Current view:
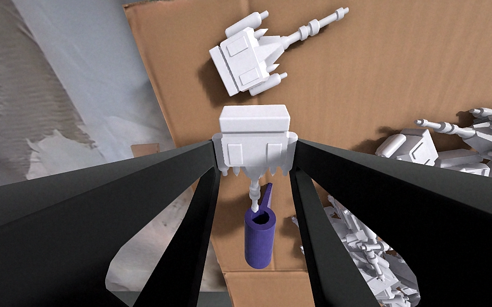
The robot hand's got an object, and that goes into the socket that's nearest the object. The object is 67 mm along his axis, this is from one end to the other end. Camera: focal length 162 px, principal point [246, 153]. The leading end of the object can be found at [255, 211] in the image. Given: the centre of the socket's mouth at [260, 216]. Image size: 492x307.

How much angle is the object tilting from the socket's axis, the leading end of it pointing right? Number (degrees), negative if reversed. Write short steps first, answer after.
Leading end at [255, 211]
50 mm back along its center line: [254, 143]
If it were straight, that would be at [257, 135]
The difference has a component of 2.5 px left
At about 2.18 px/mm, that's 2.5 / 2.18 = 1.1 mm
Its back end leans asin(1.1 / 50) = 1° that way, so its leading end points right
Answer: 1

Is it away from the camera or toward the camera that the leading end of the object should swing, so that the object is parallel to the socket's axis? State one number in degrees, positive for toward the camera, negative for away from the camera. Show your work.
If it were straight, the object would be seen about 43° from end-on
It's seen about 34° from end-on
Its back end leans 43 - 34 = 9° toward the camera, so its leading end points away from the camera
Answer: 9
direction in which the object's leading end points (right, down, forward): [0.04, 0.80, 0.60]
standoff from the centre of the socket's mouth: 4.3 mm
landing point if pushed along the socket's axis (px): [254, 216]
